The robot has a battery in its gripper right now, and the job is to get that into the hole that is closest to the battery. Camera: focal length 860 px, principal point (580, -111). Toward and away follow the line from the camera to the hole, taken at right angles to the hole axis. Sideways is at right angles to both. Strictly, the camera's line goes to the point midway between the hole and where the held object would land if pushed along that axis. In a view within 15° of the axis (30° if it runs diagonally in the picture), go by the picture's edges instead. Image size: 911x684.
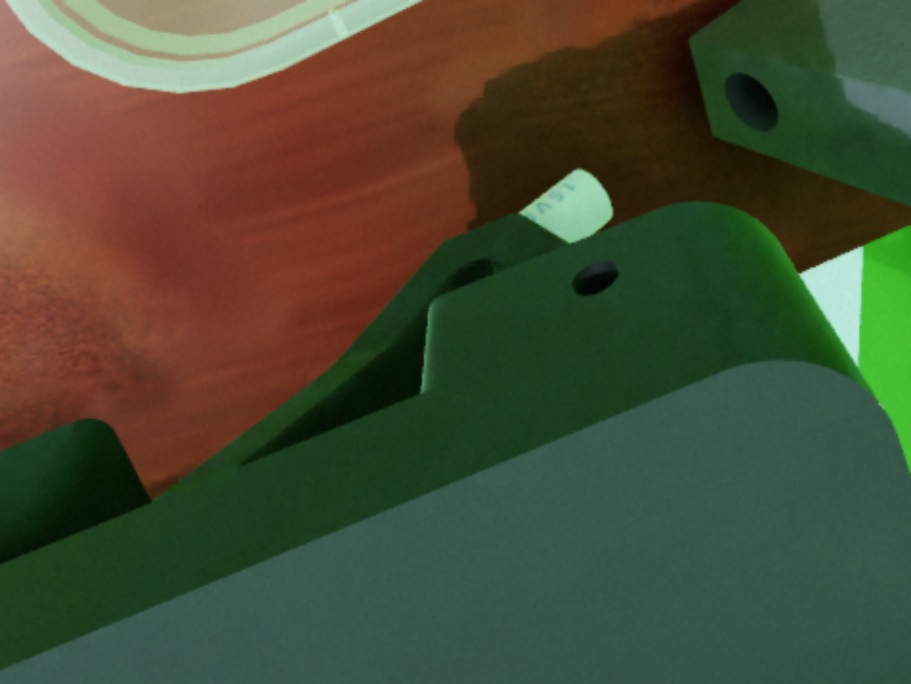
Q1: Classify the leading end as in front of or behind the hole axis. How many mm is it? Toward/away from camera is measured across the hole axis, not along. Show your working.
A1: Leading end at (593, 193), hole at (750, 102)
Gap along the axis ≈ 35.3 mm
Pushed straight in, it lands at (720, 92)
Its miss has a component of 17.0 px away from the viewer
Scale that way ≈ 3.0 px/mm
Offset = 17.0 / 3.0 = 5.7 mm
Answer: Behind, 5.7 mm
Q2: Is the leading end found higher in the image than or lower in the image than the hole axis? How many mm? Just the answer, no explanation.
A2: Higher, 5.0 mm
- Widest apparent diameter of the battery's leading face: 61 px
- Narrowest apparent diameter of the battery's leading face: 26 px
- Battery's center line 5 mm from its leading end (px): (573, 209)
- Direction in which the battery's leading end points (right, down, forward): [0.73, -0.37, 0.58]
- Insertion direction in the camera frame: [0.73, -0.37, 0.58]
